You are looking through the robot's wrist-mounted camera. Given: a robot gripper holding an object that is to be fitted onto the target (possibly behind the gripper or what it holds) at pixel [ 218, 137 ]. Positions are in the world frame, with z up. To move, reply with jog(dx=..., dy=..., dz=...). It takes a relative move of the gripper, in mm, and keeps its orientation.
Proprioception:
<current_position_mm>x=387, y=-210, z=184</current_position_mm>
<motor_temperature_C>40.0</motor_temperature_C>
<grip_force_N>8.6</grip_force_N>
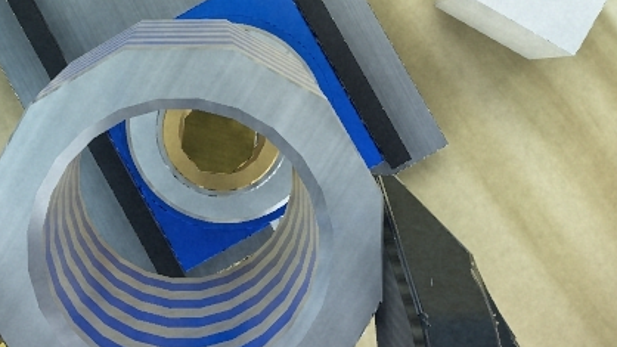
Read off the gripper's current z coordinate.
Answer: 184 mm
